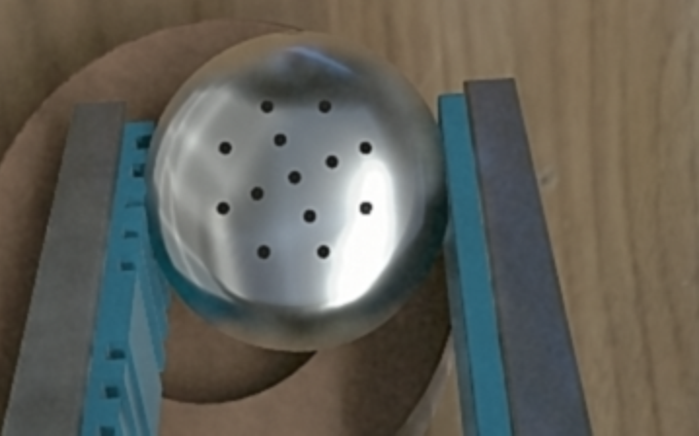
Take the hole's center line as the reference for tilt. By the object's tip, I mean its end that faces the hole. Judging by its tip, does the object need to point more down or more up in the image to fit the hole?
down

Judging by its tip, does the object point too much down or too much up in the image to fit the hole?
up

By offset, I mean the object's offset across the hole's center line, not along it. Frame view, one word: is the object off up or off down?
up

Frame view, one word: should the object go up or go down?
down

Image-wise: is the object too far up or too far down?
Too far up

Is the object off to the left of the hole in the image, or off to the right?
It's off to the right.

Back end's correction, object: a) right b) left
b

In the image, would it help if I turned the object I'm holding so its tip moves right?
Yes

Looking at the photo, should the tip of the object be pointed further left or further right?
It should be pointed further right.
